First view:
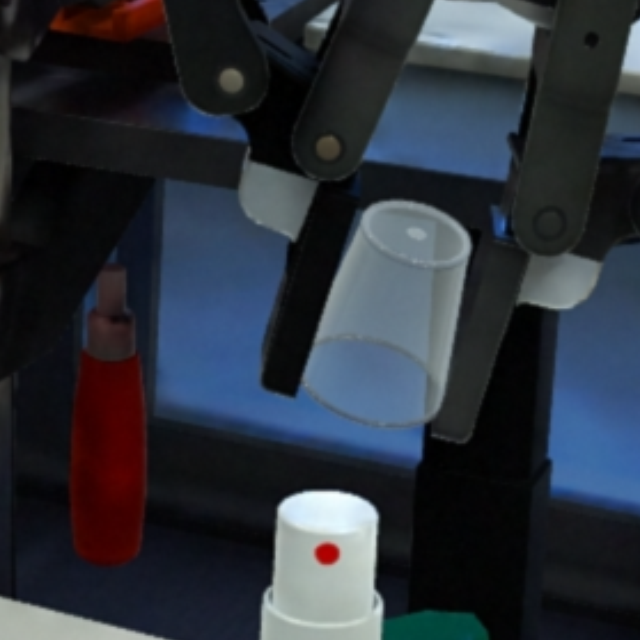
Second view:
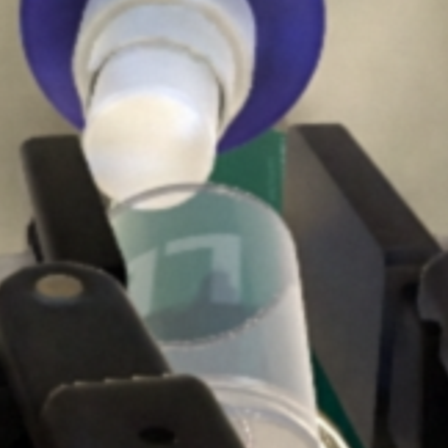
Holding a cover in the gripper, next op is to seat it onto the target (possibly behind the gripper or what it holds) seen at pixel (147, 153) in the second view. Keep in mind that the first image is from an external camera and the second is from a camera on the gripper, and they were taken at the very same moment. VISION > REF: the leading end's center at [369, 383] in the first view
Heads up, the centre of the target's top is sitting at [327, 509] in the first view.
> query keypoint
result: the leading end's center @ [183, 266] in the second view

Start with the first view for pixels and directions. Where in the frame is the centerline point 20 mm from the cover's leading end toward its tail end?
[399, 288]

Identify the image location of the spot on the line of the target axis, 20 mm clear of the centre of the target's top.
[333, 405]

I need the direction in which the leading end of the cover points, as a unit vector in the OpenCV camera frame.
[-0.27, 0.75, 0.61]

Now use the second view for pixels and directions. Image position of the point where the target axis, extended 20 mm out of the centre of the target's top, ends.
[135, 221]

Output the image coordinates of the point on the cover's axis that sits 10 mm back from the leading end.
[196, 326]

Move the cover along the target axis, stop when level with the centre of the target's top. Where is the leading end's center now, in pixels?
[191, 173]

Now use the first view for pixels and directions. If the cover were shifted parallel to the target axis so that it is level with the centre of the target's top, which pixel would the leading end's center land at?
[361, 517]

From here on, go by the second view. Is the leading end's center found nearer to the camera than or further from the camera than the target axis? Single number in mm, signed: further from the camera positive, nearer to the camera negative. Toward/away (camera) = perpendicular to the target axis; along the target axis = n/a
2.1

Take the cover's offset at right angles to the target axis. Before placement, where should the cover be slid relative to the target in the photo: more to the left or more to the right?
It should be slid more to the left.

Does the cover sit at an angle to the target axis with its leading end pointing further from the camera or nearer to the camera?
Nearer

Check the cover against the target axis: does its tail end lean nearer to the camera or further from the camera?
Further

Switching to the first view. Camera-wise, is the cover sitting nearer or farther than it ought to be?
nearer

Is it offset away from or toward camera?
Toward
